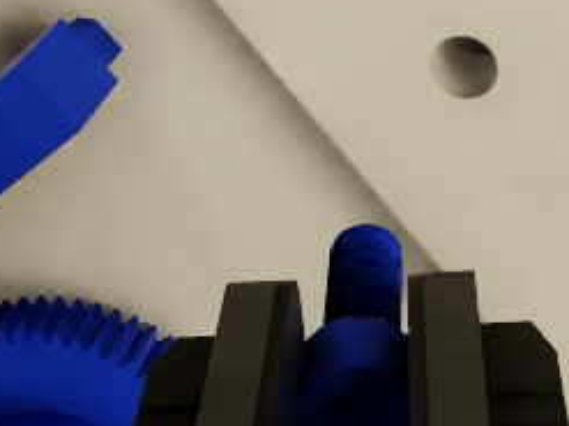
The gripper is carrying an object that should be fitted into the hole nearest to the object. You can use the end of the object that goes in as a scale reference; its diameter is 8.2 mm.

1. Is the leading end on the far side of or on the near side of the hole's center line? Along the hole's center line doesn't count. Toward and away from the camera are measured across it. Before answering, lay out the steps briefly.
Leading end at (366, 254), hole at (462, 68)
Gap along the axis ≈ 38.1 mm
Pushed straight in, it lands at (424, 101)
Its miss has a component of 44.3 px to the far side
Scale that way ≈ 6.64 px/mm
Offset = 44.3 / 6.64 = 6.7 mm
Answer: far side
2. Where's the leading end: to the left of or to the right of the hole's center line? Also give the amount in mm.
3.3 mm left
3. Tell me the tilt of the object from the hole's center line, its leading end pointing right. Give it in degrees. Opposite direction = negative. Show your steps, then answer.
Leading end at (366, 254)
20 mm back along its center line: (360, 366)
If it were straight, that would be at (325, 361)
The difference has a component of 33.6 px right
At about 10.0 px/mm, that's 33.6 / 10.0 = 3.4 mm
Its tail end leans asin(3.4 / 20) = 10° that way, so its leading end points left
Answer: -10
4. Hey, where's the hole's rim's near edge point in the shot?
(473, 39)
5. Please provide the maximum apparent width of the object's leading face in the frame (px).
73
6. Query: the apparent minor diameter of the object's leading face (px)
62
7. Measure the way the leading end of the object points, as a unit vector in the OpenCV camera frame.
[0.06, -0.35, 0.93]
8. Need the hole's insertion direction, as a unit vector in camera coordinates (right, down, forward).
[0.23, -0.34, 0.91]
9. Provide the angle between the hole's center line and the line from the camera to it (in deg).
27
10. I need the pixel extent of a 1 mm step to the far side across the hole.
6.7
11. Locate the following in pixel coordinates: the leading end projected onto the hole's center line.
(411, 217)
